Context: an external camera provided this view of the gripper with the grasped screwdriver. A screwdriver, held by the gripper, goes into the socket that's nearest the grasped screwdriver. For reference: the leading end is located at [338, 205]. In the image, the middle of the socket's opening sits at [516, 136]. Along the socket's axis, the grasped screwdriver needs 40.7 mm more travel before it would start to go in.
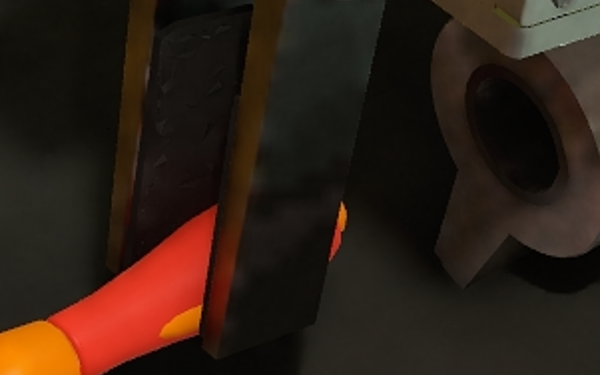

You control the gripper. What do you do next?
Shift the screwdriver 4 mm toward the bottom of the picture. Then guide it straight in.

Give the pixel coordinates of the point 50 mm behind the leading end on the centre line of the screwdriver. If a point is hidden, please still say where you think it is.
[119, 322]

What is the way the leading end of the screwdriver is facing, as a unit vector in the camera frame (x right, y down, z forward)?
[0.76, -0.44, 0.48]

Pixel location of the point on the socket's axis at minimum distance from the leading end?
[349, 226]

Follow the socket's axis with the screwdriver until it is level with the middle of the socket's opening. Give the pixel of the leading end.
[505, 115]
